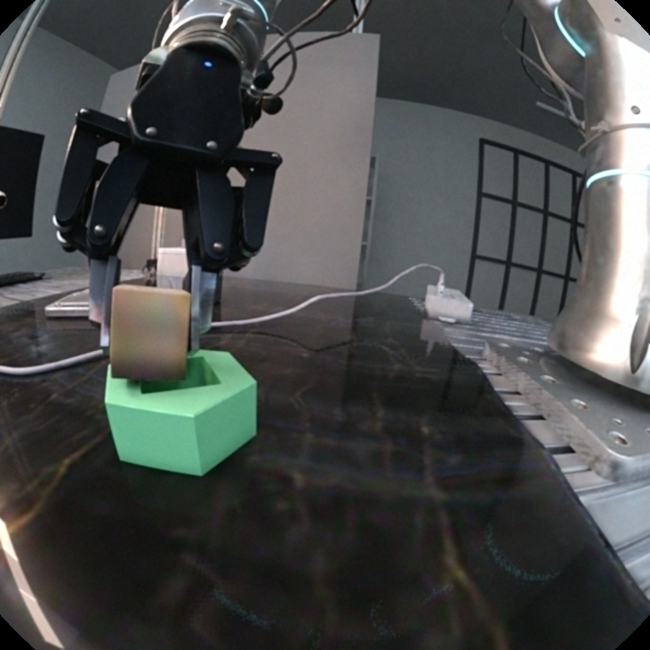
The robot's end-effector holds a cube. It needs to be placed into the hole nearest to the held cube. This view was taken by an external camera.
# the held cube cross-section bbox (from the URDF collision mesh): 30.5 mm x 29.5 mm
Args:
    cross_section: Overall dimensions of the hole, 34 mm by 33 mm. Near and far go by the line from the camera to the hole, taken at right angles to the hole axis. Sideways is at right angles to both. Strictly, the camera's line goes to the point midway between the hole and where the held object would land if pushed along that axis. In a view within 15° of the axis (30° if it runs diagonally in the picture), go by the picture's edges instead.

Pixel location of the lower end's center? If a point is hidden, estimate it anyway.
(148, 369)

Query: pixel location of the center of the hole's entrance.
(175, 372)

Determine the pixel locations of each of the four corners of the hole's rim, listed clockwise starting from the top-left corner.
(137, 362), (203, 356), (222, 383), (141, 394)

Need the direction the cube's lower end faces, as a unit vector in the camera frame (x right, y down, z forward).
[-0.14, 0.99, 0.10]

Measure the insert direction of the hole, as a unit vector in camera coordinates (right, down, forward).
[-0.10, 0.96, 0.25]

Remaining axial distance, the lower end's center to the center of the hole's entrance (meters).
0.0033 m

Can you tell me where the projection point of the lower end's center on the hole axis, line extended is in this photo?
(175, 365)

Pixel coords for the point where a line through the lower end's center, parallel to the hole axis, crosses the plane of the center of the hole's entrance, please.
(148, 376)

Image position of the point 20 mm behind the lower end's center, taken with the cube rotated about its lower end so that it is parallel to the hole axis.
(144, 323)

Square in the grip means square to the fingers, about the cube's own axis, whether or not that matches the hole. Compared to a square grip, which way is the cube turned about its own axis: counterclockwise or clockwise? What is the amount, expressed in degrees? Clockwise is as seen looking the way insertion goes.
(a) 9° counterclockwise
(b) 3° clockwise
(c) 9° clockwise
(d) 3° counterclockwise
b

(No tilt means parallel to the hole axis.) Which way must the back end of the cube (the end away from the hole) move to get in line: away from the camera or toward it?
Toward it

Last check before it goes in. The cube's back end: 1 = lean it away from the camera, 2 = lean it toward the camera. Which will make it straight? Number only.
2

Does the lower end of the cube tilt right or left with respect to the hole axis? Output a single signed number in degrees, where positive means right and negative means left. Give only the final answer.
-6

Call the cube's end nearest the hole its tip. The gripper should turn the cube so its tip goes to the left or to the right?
So the tip goes to the right.

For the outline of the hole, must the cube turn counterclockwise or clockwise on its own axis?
Counterclockwise

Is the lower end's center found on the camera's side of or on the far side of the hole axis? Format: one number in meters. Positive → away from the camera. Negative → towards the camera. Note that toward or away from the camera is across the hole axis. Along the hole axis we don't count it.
-0.0014

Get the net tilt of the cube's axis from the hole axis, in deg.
9
